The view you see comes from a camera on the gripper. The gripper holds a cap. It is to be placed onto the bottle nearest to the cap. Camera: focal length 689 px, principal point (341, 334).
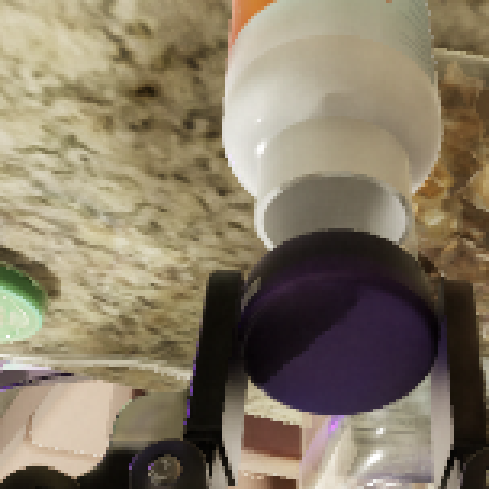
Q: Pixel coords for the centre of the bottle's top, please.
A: (334, 225)

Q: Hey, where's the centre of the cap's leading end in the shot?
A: (336, 305)

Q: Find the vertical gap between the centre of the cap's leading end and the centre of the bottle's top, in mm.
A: 17.0 mm

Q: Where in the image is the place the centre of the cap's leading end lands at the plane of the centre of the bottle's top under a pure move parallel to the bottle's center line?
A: (335, 239)

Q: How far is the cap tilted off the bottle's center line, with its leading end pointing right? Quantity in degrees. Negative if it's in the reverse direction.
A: -1

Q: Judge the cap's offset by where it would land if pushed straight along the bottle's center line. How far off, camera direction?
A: 5.2 mm too far from the camera.

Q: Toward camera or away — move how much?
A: 5.2 mm toward the camera.

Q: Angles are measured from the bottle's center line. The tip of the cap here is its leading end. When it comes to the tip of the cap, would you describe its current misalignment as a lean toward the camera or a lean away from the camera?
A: Away

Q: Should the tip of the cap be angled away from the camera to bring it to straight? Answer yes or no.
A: no

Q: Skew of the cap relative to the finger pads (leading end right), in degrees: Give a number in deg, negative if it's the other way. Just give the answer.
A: -3
